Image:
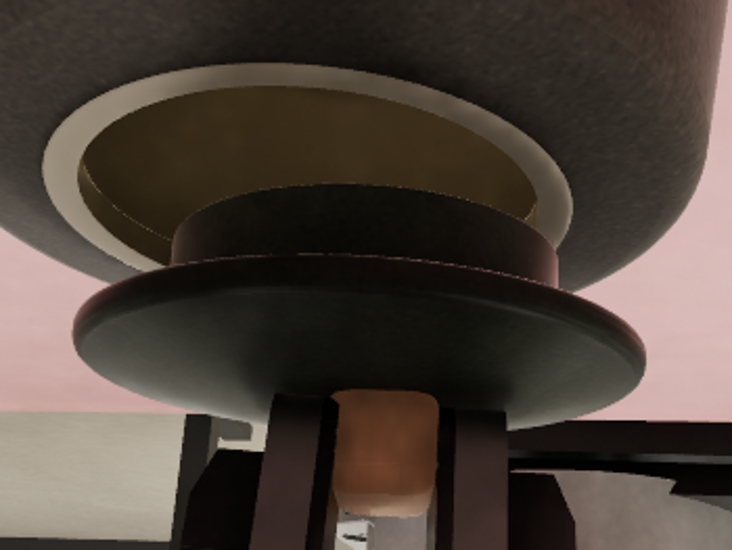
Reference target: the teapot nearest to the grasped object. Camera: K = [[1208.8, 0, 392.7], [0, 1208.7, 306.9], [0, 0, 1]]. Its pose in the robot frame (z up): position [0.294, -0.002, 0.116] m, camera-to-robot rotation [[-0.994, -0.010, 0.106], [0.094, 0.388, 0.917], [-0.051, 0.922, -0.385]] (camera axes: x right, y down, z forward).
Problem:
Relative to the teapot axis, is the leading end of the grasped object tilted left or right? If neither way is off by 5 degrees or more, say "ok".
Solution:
ok
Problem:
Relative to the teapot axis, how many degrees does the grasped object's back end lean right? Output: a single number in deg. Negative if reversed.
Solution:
1
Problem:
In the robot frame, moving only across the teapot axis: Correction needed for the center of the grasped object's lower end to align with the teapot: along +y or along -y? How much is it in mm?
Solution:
-y, 1 mm
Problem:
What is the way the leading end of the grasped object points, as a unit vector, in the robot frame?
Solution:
[0.00, -0.09, -1.00]
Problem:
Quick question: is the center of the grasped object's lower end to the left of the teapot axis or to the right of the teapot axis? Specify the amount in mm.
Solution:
Right, 7 mm
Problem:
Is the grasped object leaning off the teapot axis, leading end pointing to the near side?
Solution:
Yes
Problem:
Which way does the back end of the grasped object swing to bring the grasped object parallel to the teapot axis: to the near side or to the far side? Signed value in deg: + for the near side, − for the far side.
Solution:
5
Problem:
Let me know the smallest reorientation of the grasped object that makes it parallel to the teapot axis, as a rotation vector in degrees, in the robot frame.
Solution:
[5, 0, 0]
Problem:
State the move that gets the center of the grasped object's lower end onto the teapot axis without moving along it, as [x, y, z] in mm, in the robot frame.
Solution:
[6.4, -1.2, 0.0]
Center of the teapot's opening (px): (309, 213)
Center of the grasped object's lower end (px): (365, 259)
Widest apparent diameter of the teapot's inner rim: 461 px
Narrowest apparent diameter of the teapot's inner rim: 209 px
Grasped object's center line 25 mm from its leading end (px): (353, 485)
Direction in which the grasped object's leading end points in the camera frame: [0.05, -0.95, 0.30]
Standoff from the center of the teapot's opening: 5 mm
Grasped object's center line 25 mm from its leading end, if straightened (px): (351, 480)
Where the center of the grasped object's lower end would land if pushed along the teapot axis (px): (368, 218)
